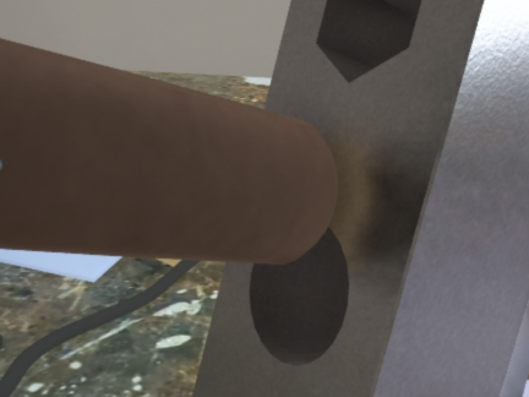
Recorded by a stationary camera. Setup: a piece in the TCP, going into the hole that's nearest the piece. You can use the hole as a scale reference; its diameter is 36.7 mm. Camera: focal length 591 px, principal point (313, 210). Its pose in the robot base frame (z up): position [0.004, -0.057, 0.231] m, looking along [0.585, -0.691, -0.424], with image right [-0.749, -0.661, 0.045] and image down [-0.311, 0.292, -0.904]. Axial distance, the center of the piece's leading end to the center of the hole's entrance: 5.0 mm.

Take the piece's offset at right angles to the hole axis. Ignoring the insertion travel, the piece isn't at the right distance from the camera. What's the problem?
It's too close to the camera.

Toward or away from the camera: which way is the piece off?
Toward the camera

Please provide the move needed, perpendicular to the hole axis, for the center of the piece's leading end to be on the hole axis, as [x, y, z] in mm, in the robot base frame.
[-4.8, 9.4, -20.6]

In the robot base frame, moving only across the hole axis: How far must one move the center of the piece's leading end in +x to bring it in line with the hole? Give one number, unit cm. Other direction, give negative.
-0.48

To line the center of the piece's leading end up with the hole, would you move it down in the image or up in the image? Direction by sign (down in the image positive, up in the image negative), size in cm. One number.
+2.31

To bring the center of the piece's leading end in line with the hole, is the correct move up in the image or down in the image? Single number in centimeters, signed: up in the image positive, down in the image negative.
-2.31

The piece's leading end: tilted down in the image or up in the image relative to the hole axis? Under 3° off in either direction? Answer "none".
none

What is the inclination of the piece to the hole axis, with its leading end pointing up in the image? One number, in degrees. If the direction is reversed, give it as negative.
+2

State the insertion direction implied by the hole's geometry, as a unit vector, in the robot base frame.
[-0.20, -0.91, -0.37]

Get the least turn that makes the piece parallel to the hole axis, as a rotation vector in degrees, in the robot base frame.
[1, 0, -1]

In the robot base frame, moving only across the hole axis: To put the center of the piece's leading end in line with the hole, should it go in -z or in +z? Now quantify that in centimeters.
2.06 cm -z
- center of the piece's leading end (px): (293, 193)
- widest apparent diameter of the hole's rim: 152 px
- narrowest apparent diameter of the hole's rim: 99 px
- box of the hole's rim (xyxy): [249, 214, 349, 365]
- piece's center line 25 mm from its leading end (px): (206, 178)
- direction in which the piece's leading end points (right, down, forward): [0.73, 0.10, 0.68]
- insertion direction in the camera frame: [0.73, 0.13, 0.67]
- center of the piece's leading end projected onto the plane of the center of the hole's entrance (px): (308, 196)
